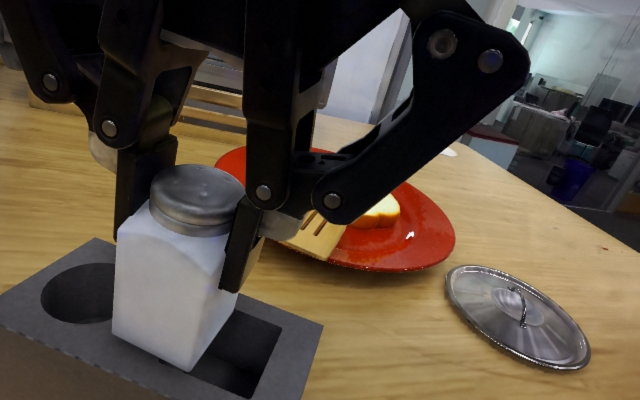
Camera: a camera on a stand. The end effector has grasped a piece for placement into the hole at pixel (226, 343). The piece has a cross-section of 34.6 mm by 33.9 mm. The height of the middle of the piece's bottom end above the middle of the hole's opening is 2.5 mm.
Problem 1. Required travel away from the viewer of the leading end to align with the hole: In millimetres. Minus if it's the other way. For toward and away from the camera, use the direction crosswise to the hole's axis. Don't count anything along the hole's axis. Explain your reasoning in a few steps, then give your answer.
Leading end at (177, 321), hole at (226, 343)
Gap along the axis ≈ 2.5 mm
Pushed straight in, it lands at (176, 326)
Its miss has a component of 12.9 px away from the viewer
Scale that way ≈ 1.93 px/mm
Offset = 12.9 / 1.93 = 6.7 mm
Final answer: -6.7
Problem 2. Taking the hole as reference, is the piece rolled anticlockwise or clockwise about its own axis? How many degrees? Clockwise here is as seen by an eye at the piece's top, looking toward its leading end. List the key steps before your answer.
Across its leading end, its midline runs from (141, 304) to (213, 339)
Matched to the hole, that would run from (140, 305) to (214, 338)
So it's rolled about 2° clockwise
Final answer: clockwise, 2°
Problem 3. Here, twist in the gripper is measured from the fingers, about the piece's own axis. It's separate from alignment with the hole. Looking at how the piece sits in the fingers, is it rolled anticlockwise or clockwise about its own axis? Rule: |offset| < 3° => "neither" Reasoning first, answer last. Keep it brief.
Across its leading end, its midline runs from (141, 304) to (213, 339)
Square in the fingers, that would run from (140, 305) to (214, 338)
So it's rolled about 2° clockwise
Final answer: neither
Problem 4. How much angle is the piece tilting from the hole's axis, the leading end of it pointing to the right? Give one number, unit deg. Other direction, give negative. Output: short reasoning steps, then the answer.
Leading end at (177, 321)
50 mm back along its center line: (195, 225)
If it were straight, that would be at (191, 219)
The difference has a component of 5.1 px to the right
At about 2.99 px/mm, that's 5.1 / 2.99 = 1.7 mm
Its top leans asin(1.7 / 50) = 2° that way, so its leading end points to the left
Final answer: -2
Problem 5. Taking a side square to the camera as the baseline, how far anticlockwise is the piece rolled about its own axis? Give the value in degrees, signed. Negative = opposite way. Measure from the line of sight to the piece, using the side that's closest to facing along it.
-27
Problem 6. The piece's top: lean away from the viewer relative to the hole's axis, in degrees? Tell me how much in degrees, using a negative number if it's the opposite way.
-4
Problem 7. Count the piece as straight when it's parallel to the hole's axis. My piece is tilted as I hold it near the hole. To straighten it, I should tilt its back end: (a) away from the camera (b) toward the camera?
a
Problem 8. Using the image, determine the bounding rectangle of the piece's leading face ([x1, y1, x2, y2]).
[110, 279, 233, 374]
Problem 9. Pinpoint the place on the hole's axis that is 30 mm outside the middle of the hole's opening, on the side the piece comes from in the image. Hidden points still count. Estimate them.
(239, 287)
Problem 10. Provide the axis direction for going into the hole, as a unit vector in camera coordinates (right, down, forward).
[-0.27, 0.87, 0.43]
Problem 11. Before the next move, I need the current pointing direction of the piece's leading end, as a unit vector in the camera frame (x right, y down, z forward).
[-0.31, 0.82, 0.48]
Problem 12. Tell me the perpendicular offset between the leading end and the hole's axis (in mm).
21.9 mm
